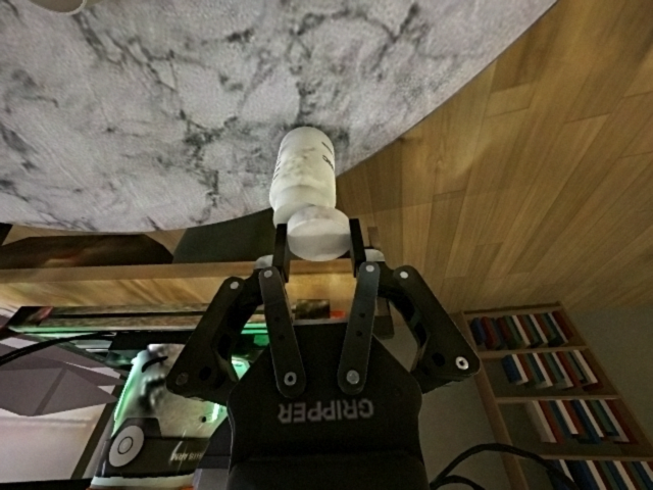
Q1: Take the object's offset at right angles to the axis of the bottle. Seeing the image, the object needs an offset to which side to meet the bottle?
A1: The left

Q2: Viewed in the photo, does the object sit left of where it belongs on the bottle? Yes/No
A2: No

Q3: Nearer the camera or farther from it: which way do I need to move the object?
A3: Nearer the camera.
